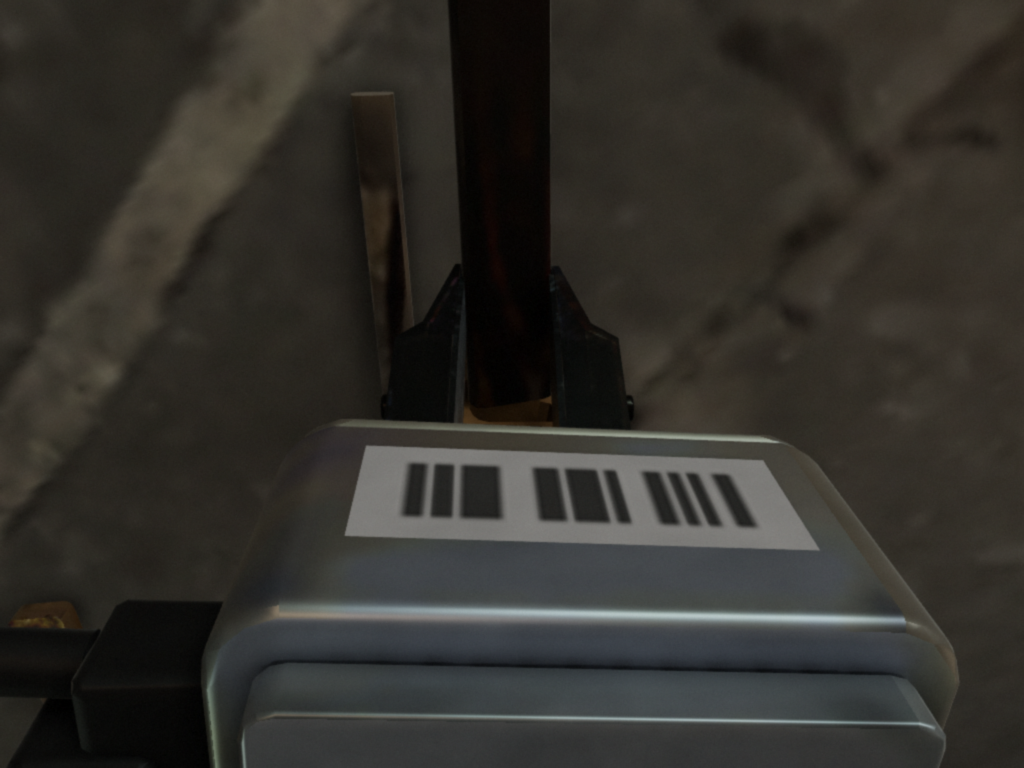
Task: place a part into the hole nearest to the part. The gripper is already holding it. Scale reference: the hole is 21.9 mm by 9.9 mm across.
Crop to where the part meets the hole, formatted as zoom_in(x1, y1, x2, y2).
zoom_in(260, 10, 740, 490)
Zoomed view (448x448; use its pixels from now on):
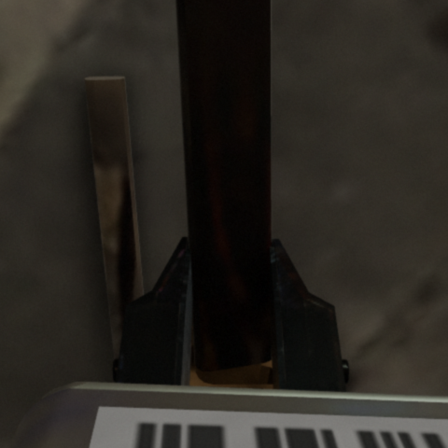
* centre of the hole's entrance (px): [238, 374]
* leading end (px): [233, 360]
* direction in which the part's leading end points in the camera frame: [0.02, 0.88, 0.47]
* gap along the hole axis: 0.27 cm
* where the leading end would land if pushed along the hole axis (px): [231, 369]
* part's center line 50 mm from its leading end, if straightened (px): [266, 167]

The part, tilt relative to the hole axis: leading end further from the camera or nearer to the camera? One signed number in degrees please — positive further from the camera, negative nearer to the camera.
3

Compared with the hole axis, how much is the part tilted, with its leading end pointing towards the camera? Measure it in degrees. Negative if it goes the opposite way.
-3

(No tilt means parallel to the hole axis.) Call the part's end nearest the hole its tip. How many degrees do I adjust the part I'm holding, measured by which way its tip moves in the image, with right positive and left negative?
-10°

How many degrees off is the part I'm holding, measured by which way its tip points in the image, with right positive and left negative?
10°

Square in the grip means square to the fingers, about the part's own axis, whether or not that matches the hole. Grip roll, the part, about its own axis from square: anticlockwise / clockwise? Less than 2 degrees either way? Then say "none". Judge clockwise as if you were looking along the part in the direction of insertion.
anticlockwise

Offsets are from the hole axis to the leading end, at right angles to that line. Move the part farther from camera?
No

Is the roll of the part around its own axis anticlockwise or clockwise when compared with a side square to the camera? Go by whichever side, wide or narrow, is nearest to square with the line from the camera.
anticlockwise

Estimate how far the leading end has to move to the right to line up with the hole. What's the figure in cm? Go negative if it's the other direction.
0.18
